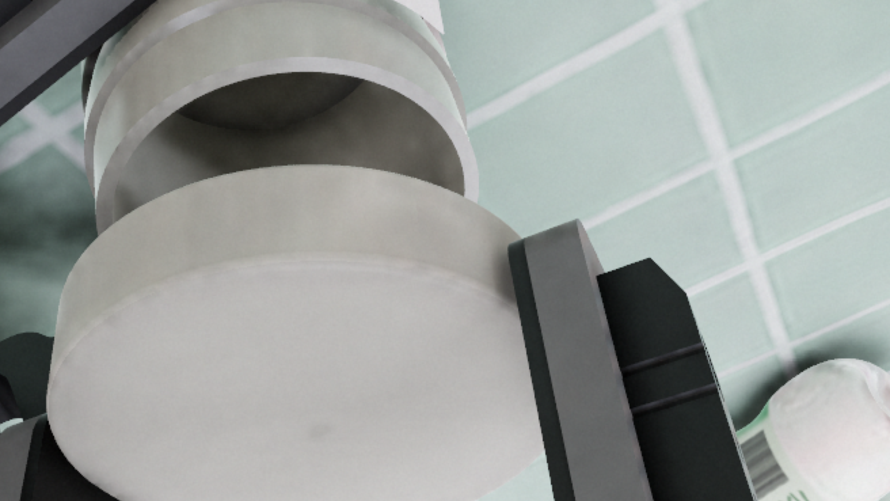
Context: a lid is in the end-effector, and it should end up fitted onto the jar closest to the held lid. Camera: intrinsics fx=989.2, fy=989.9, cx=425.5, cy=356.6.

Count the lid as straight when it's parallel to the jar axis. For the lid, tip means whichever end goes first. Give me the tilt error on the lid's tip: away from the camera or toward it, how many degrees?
Toward the camera, 2°

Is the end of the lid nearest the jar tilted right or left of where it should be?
right

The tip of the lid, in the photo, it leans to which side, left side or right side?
right

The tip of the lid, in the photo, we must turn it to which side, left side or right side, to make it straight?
left
